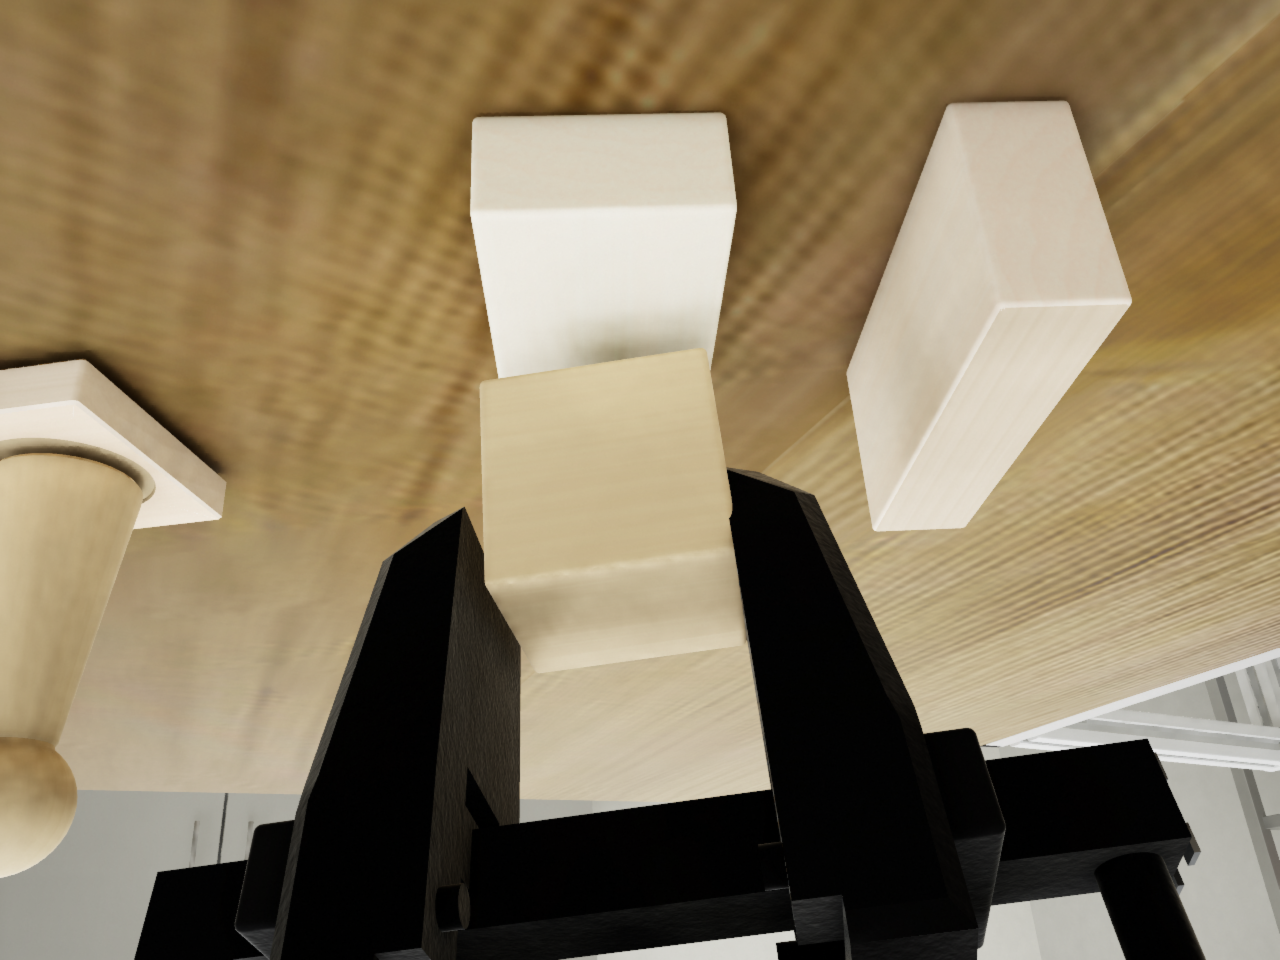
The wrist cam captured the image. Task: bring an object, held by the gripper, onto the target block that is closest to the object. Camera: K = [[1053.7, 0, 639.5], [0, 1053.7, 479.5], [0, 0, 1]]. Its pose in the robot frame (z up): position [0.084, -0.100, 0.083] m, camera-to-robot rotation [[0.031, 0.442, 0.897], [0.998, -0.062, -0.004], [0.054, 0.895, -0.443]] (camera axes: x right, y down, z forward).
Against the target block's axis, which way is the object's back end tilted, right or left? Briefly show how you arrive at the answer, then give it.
Leading end at (607, 424)
20 mm back along its center line: (621, 559)
If it were straight, that would be at (614, 565)
The difference has a component of 7.4 px right
At about 8.1 px/mm, that's 7.4 / 8.1 = 0.9 mm
Its back end leans asin(0.9 / 20) = 3° that way, so its leading end points left
So: right

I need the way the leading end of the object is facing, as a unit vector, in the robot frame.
[0.08, -0.05, -1.00]

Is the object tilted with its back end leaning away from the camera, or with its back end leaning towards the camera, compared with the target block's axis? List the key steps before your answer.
Leading end at (607, 424)
20 mm back along its center line: (621, 559)
If it were straight, that would be at (614, 565)
The difference has a component of 5.0 px towards the camera
At about 3.03 px/mm, that's 5.0 / 3.03 = 1.7 mm
Its back end leans asin(1.7 / 20) = 5° that way, so its leading end points away from the camera
So: towards

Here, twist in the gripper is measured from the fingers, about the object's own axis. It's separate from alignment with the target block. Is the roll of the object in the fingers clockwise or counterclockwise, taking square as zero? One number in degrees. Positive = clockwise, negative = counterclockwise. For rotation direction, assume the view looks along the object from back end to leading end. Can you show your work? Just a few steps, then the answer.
Across its leading end, its midline runs from (504, 440) to (712, 409)
Square in the fingers, that would run from (504, 441) to (712, 407)
So it's rolled about 1° clockwise
So: 1

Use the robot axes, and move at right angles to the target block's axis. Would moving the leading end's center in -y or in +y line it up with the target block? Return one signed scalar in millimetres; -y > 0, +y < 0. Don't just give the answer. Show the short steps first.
Move right ≈ 0.1 mm, along [0.04, 1.00, 0.00]
Move away from the camera ≈ 0.0 mm, along [1.00, -0.04, 0.00]
y: 0.1 × 1.0 + 0.0 × -0.04 = 0.1 mm
So: -0.1

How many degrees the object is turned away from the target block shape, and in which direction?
8° counterclockwise

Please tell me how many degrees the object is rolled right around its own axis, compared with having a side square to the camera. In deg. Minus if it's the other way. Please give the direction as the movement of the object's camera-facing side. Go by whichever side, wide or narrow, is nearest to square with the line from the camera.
-5

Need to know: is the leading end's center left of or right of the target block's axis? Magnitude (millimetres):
0.1 mm left
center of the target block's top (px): (605, 358)
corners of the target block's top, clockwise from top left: (467, 213), (739, 207), (698, 457), (511, 463)
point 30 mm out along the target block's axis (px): (614, 562)
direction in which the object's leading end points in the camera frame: [-0.10, -0.85, 0.51]
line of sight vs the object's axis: 56°
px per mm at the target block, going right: 7.3
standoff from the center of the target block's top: 10.4 mm
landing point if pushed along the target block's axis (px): (604, 358)
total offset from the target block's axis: 0.1 mm
